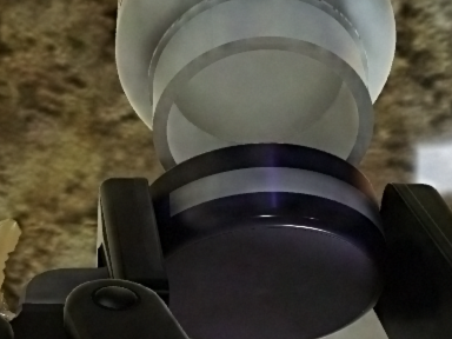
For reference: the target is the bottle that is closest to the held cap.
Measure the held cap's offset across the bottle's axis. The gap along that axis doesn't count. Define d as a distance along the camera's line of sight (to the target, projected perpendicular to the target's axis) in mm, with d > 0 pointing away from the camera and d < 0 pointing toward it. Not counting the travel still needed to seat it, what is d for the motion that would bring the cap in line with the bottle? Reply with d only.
-12

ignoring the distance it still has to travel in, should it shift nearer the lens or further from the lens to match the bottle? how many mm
nearer the lens, 12 mm

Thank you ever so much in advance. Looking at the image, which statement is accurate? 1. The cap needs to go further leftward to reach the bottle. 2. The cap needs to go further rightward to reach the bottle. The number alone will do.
2

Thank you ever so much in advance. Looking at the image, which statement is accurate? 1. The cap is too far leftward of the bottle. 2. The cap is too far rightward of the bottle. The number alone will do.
1

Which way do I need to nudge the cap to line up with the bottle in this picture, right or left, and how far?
Right, 3 mm

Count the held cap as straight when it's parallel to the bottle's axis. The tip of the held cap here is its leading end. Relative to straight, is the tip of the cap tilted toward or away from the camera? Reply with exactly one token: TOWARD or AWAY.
TOWARD

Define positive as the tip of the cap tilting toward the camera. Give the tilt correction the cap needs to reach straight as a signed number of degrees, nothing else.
-13

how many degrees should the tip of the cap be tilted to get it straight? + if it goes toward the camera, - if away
-13°
